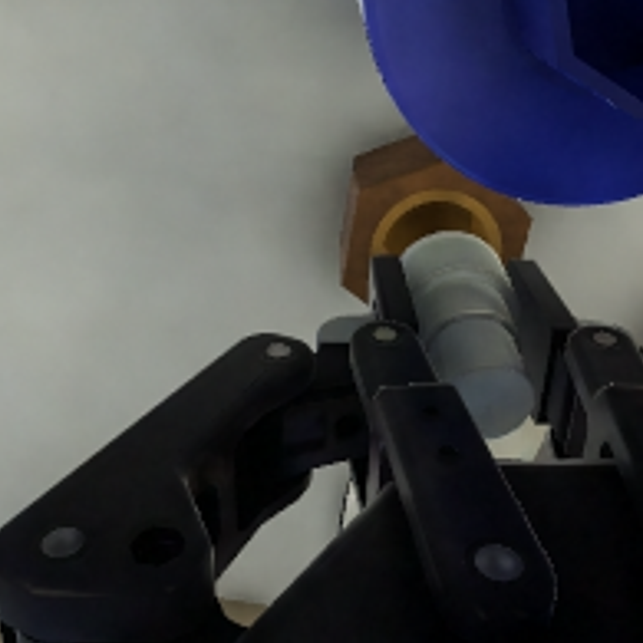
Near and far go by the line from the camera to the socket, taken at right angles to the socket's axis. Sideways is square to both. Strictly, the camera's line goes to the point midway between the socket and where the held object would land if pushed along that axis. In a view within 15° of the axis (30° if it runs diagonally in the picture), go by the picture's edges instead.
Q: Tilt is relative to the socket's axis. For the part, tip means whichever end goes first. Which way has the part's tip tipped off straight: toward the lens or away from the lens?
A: Toward the lens, by 4°.
